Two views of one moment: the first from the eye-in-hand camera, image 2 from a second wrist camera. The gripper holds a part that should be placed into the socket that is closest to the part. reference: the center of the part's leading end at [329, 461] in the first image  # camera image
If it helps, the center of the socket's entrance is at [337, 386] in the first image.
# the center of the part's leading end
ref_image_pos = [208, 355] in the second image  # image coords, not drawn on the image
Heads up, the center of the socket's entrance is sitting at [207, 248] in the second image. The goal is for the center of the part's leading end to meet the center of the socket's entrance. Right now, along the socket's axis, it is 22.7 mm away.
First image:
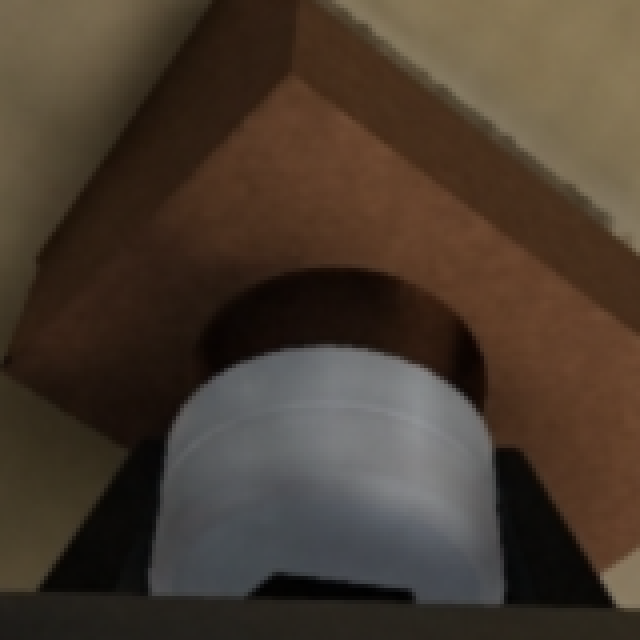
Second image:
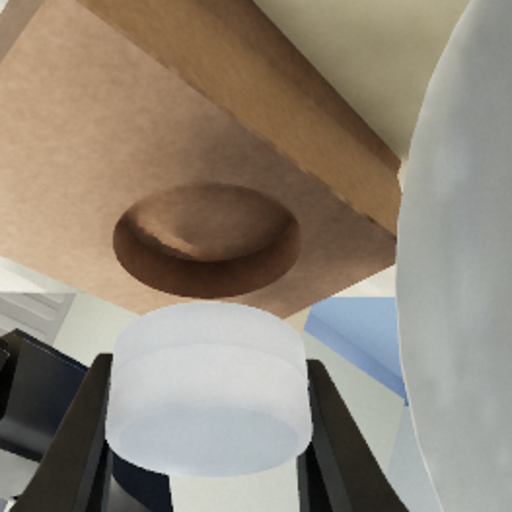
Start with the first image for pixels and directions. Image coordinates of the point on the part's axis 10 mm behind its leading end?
[328, 527]
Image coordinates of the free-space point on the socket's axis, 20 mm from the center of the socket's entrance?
[333, 492]
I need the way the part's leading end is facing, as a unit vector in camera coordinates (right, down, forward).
[0.02, -0.54, 0.84]
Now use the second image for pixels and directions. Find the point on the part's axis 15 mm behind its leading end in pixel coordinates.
[208, 420]
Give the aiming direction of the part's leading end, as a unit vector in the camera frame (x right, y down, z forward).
[0.00, -0.78, 0.62]
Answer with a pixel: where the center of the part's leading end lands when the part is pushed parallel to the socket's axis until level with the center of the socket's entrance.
[208, 269]
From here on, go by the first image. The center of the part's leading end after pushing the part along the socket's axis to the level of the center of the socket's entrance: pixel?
[334, 342]
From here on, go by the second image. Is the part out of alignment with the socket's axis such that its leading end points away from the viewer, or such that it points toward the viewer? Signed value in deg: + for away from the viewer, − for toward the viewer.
4
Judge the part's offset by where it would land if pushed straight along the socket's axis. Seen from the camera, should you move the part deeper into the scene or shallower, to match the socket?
Shallower
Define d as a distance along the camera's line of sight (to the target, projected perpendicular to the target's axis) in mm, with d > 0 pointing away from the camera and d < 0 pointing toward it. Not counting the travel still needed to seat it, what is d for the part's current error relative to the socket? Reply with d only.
8
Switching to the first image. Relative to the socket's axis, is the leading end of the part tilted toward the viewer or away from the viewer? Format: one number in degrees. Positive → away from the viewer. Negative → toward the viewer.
-4
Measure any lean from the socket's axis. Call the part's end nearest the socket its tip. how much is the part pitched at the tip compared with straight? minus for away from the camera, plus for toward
+4°
